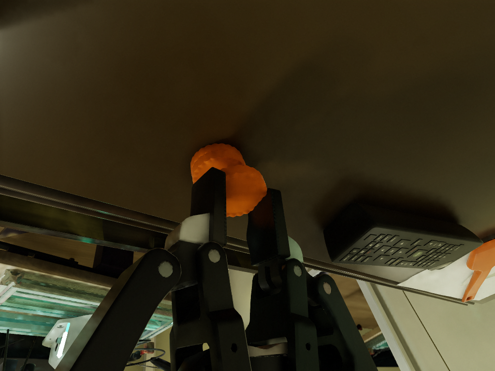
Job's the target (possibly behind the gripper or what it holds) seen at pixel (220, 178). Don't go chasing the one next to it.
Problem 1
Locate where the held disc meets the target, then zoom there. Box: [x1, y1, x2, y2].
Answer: [180, 100, 300, 220]
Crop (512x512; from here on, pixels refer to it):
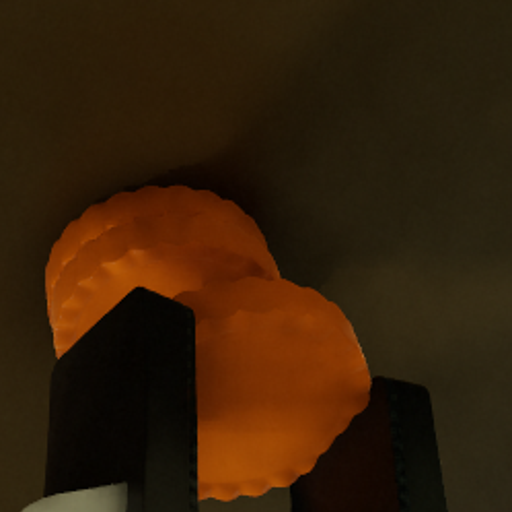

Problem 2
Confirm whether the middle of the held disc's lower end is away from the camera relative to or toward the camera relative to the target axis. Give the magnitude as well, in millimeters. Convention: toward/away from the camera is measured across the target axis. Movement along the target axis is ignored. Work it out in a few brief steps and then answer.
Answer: Leading end at [232, 375], target at [174, 335]
Gap along the axis ≈ 14.7 mm
Pushed straight on, it lands at [214, 295]
Its miss has a component of 31.5 px toward the camera
Scale that way ≈ 5.37 px/mm
Offset = 31.5 / 5.37 = 5.9 mm
Final answer: toward, 5.9 mm

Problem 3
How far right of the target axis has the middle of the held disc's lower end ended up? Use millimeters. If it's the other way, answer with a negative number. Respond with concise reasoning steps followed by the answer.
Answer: Leading end at [232, 375], target at [174, 335]
Gap along the axis ≈ 14.7 mm
Pushed straight on, it lands at [214, 295]
Its miss has a component of 47.4 px right
Scale that way ≈ 7.49 px/mm
Offset = 47.4 / 7.49 = 6.3 mm
Final answer: 6.3

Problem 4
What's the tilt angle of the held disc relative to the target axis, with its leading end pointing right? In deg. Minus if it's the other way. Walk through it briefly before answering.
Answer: Leading end at [232, 375]
10 mm back along its center line: [248, 434]
If it were straight, that would be at [246, 436]
The difference has a component of 2.8 px right
At about 8.45 px/mm, that's 2.8 / 8.45 = 0.3 mm
Its tail end leans asin(0.3 / 10) = 2° that way, so its leading end points left
Final answer: -2

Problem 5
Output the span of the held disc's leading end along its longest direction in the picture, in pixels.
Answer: 258 px

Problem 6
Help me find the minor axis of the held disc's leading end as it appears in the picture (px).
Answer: 181 px

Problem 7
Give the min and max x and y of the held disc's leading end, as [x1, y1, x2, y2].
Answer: [104, 274, 357, 463]

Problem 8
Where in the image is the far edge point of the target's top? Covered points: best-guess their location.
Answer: [191, 412]

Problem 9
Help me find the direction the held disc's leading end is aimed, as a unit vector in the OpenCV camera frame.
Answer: [-0.22, -0.68, 0.70]

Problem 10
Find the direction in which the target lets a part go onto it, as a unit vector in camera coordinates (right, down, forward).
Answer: [-0.19, -0.71, 0.67]
